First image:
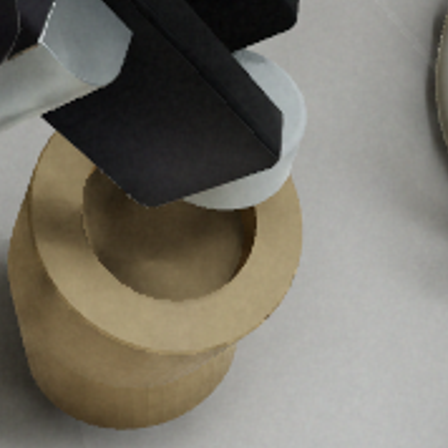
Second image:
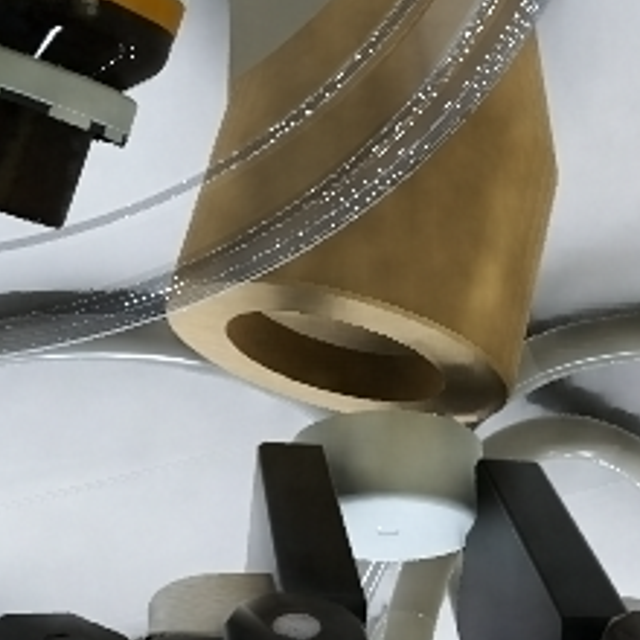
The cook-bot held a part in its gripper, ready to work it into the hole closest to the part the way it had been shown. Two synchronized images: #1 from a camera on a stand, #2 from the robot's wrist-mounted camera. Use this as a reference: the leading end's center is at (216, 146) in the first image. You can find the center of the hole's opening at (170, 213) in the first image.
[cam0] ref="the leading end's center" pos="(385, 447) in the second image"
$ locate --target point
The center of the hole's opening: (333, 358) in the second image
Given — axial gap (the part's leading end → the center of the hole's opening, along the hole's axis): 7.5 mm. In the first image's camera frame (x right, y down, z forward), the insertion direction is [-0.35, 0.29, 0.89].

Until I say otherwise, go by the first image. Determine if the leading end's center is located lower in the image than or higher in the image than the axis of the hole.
Higher
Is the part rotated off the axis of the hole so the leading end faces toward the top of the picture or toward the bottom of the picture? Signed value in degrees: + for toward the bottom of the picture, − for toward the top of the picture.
14
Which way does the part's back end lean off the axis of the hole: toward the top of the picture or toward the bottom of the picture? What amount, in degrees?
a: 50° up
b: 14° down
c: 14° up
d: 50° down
c
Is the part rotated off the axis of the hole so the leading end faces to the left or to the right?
Right
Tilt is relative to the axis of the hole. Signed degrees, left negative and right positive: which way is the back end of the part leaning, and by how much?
-7°
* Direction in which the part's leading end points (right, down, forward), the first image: [-0.23, 0.53, 0.82]
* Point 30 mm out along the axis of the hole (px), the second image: (265, 614)
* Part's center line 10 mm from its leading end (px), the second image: (387, 531)
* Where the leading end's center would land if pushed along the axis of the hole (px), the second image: (400, 386)
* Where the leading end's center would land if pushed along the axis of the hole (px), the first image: (201, 165)
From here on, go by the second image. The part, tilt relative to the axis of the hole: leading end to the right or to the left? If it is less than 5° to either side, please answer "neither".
Left
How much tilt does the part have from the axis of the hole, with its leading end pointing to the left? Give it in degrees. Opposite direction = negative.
14
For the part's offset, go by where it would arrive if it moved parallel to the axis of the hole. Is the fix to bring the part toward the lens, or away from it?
Toward the lens, 3.8 mm.
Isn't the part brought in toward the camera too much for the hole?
No
